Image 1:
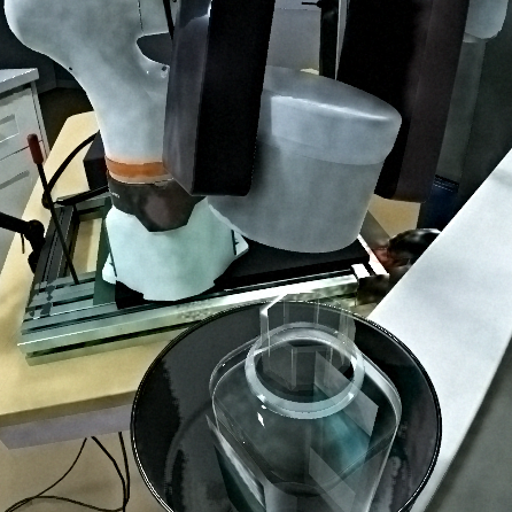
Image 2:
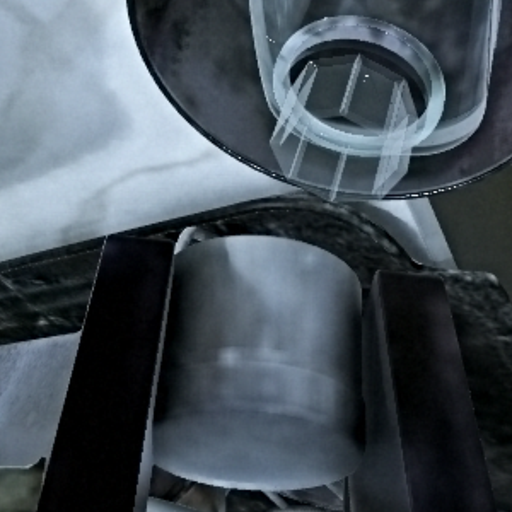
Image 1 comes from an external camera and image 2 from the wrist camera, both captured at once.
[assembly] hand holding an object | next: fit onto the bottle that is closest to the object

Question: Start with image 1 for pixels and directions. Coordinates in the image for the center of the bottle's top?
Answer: [306, 317]
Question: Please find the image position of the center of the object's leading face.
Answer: [284, 209]
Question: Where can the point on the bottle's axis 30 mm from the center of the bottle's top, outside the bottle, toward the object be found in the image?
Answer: [312, 163]
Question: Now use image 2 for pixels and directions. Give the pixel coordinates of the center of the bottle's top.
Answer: [336, 158]
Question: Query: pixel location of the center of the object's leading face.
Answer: [258, 289]
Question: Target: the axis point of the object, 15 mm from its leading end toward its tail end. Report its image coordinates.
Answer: [252, 417]
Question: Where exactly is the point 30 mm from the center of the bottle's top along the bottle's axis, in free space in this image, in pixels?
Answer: [279, 352]
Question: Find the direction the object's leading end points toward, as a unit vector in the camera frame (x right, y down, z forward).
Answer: [0.07, -0.78, 0.63]
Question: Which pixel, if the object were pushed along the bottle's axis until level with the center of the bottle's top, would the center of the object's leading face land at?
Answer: [305, 148]
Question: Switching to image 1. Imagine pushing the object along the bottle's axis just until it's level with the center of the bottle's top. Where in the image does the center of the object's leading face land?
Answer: [284, 323]
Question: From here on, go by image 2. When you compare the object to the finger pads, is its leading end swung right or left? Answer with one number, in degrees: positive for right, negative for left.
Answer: 0
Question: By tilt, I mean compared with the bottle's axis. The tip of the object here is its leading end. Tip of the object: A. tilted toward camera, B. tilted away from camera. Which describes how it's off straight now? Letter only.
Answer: A
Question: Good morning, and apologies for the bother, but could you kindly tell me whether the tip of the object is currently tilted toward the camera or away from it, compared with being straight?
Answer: Toward
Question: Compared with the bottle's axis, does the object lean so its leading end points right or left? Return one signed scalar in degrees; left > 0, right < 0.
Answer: 13
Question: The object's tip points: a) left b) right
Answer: a
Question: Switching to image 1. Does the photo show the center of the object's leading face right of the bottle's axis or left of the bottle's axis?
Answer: Left
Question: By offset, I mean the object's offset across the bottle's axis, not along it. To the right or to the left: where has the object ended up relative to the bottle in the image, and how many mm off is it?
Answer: To the left, 4.0 mm
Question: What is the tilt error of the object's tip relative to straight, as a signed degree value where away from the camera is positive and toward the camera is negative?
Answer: -2°
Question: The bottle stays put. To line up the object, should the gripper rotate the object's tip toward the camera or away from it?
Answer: Rotate the tip 2° away from the camera.
